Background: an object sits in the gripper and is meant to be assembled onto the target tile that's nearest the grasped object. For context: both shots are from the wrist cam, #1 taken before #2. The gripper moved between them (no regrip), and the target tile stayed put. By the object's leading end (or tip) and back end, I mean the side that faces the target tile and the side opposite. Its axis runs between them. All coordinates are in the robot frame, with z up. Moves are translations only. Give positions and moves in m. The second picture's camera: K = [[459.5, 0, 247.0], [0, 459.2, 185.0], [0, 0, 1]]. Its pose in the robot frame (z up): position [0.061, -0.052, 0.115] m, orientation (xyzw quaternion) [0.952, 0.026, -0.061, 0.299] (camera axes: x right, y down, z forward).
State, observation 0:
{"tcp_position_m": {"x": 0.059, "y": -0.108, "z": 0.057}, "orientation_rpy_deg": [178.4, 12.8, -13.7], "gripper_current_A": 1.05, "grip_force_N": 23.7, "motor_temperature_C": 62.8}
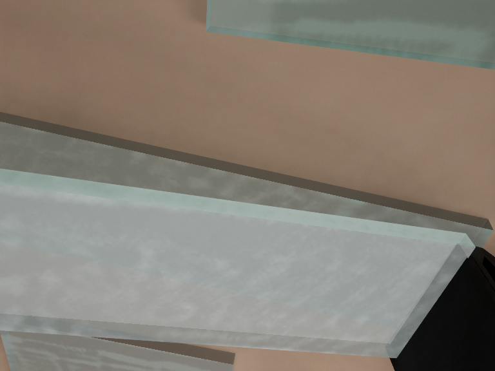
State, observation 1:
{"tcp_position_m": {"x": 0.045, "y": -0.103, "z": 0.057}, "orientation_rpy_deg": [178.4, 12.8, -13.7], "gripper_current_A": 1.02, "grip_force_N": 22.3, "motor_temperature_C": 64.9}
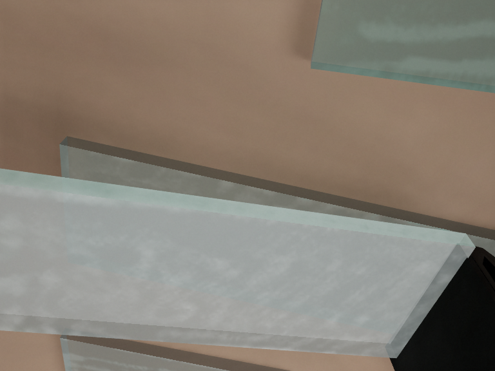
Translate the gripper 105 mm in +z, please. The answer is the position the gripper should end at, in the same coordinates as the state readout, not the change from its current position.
{"x": 0.045, "y": -0.103, "z": 0.162}
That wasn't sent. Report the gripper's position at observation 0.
{"x": 0.059, "y": -0.108, "z": 0.057}
